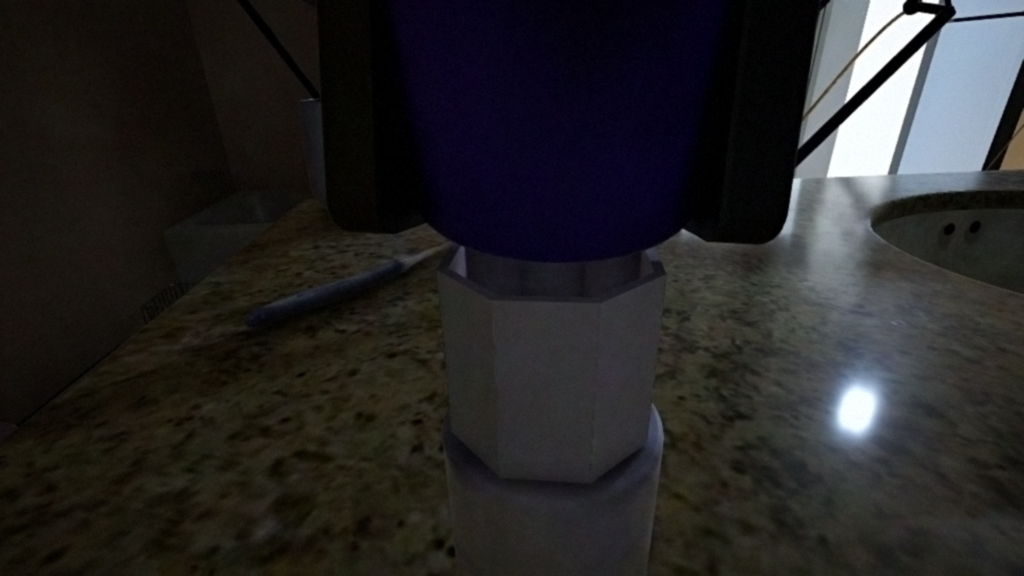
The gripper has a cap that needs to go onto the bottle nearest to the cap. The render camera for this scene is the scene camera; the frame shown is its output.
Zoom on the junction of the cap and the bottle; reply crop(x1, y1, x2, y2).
crop(320, 0, 750, 430)
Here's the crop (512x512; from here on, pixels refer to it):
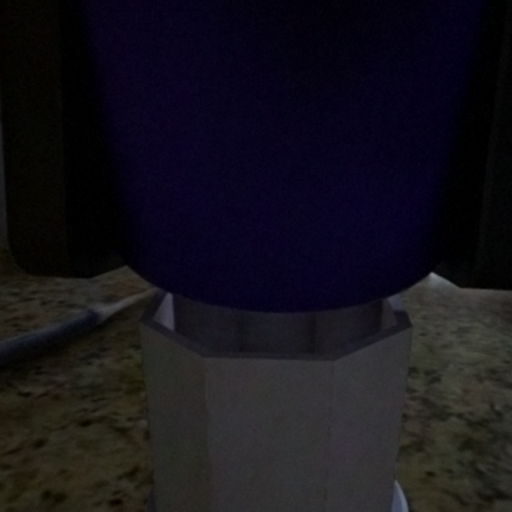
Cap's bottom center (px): (277, 238)
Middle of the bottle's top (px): (275, 302)
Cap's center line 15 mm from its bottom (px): (282, 98)
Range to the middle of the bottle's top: 6.7 cm
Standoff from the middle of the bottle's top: 7.1 mm
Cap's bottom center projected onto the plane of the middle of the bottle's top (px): (276, 297)

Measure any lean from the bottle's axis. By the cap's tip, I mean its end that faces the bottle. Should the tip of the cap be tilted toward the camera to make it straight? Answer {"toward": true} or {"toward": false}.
{"toward": true}

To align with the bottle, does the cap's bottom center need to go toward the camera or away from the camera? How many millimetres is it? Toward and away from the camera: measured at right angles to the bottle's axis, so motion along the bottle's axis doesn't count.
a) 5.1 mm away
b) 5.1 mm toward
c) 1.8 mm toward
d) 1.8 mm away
c

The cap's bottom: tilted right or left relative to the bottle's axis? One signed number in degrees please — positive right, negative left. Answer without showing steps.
-1
